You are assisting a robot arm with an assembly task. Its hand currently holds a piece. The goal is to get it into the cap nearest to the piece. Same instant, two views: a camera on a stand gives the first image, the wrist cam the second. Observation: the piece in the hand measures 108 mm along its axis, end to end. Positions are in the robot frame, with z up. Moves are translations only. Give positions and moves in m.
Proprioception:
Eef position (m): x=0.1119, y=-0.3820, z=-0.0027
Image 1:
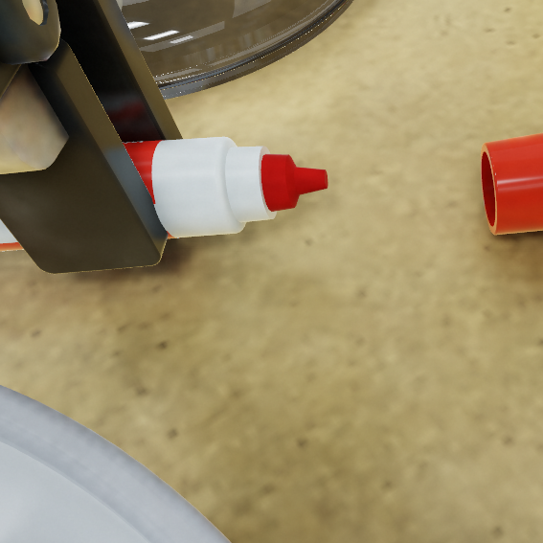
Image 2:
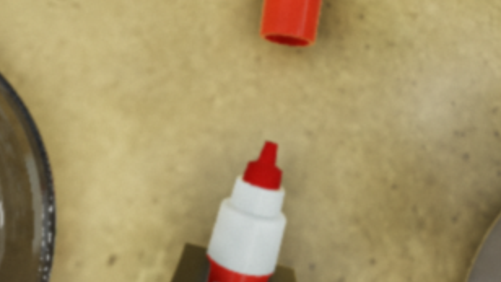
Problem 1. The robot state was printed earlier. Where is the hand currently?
x=0.1119, y=-0.3820, z=-0.0027

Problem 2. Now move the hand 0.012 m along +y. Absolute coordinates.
x=0.1119, y=-0.3700, z=-0.0027
